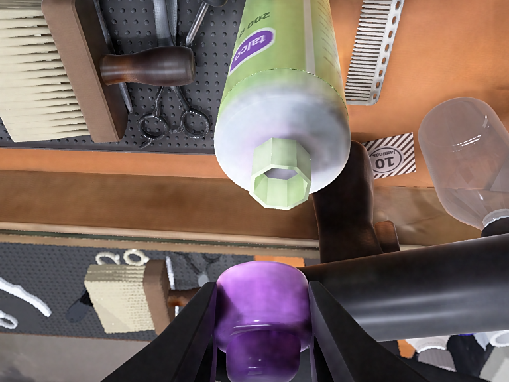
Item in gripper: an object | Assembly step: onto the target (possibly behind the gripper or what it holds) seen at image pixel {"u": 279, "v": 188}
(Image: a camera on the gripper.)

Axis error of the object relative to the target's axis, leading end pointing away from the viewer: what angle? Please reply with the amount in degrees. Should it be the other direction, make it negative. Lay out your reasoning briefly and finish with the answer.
If it were straight, the object would be seen about 57° from end-on
It's seen about 61° from end-on
Its rear end leans 61 - 57 = 4° away from the viewer, so its leading end points toward the viewer
Answer: -4
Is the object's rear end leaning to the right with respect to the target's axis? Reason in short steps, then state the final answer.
Leading end at [261, 283]
20 mm back along its center line: [263, 350]
If it were straight, that would be at [257, 348]
The difference has a component of 6.3 px to the right
At about 3.77 px/mm, that's 6.3 / 3.77 = 1.7 mm
Its rear end leans asin(1.7 / 20) = 5° that way, so its leading end points to the left
Answer: yes
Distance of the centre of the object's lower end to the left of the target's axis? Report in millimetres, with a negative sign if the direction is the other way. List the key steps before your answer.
Leading end at [261, 283], target at [279, 188]
Gap along the axis ≈ 34.4 mm
Pushed straight on, it lands at [267, 202]
Its miss has a component of 11.5 px to the left
Scale that way ≈ 2.83 px/mm
Offset = 11.5 / 2.83 = 4.1 mm
Answer: 4.1
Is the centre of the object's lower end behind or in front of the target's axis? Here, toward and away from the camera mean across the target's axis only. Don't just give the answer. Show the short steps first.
Leading end at [261, 283], target at [279, 188]
Gap along the axis ≈ 34.4 mm
Pushed straight on, it lands at [267, 202]
Its miss has a component of 14.2 px away from the viewer
Scale that way ≈ 2.01 px/mm
Offset = 14.2 / 2.01 = 7.1 mm
Answer: behind
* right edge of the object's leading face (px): [307, 283]
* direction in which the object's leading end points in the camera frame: [-0.01, -0.74, 0.67]
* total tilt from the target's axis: 6 degrees
